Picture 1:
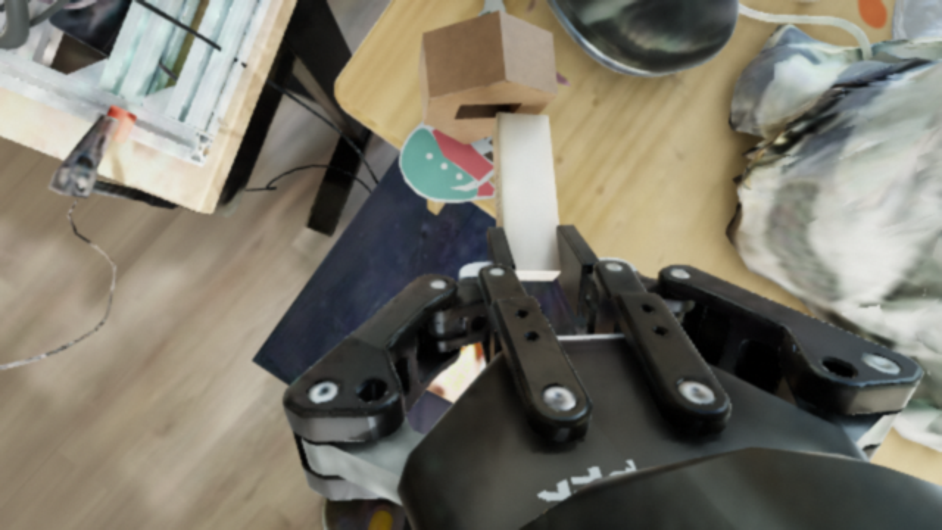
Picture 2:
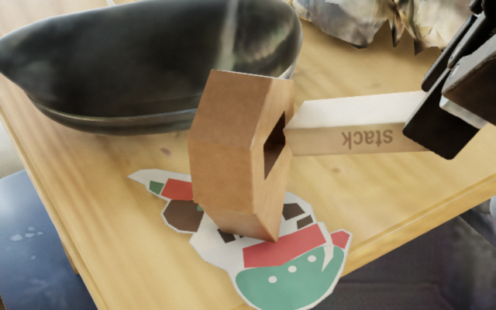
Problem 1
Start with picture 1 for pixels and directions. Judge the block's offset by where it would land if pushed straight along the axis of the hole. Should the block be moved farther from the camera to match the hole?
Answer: No
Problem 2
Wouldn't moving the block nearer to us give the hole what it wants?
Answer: Yes
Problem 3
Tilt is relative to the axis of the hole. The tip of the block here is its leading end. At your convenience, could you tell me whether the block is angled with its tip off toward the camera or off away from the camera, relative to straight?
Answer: Away
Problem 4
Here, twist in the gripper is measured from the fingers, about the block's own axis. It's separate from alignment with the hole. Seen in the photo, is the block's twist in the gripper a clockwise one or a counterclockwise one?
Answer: It's a clockwise twist.
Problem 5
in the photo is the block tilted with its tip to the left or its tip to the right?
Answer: right
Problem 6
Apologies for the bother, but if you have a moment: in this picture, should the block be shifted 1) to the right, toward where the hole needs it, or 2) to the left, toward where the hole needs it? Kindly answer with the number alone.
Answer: 2
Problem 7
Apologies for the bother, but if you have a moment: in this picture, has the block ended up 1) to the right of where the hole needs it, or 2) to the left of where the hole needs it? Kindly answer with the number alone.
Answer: 1
